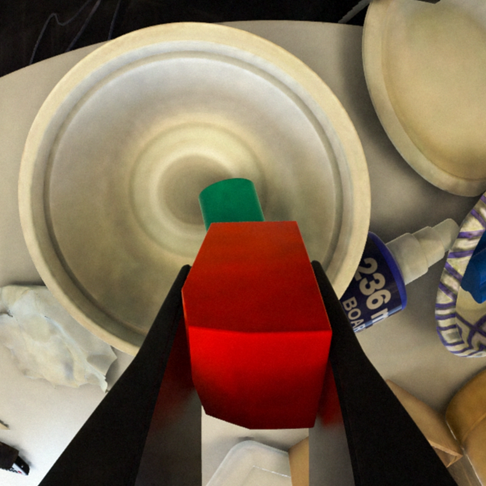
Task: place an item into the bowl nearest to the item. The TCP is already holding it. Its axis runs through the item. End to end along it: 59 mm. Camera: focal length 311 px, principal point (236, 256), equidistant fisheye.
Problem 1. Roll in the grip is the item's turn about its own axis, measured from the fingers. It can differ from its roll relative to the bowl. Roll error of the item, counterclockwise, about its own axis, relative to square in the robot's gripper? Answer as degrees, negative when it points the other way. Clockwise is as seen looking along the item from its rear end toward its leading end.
-1
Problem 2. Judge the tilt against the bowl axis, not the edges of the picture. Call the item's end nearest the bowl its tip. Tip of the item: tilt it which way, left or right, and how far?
3° to the left
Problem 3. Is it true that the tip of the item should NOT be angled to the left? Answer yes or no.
no
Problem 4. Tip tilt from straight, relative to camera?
2° toward the camera.
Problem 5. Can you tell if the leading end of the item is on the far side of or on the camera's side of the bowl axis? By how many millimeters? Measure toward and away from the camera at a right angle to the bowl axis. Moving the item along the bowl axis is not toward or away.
far side, 2 mm
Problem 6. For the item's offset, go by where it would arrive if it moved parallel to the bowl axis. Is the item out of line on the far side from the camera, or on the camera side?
On the far side from the camera, 2 mm.
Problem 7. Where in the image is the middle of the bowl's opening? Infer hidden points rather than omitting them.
(177, 223)
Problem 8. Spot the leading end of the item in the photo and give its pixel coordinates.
(254, 260)
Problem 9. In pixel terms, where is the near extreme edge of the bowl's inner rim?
(213, 45)
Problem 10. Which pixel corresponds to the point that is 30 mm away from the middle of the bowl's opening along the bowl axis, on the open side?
(160, 253)
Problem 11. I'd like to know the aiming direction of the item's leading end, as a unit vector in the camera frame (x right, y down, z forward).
[0.07, -0.42, 0.91]
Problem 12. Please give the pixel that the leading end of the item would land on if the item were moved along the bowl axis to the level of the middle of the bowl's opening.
(252, 244)
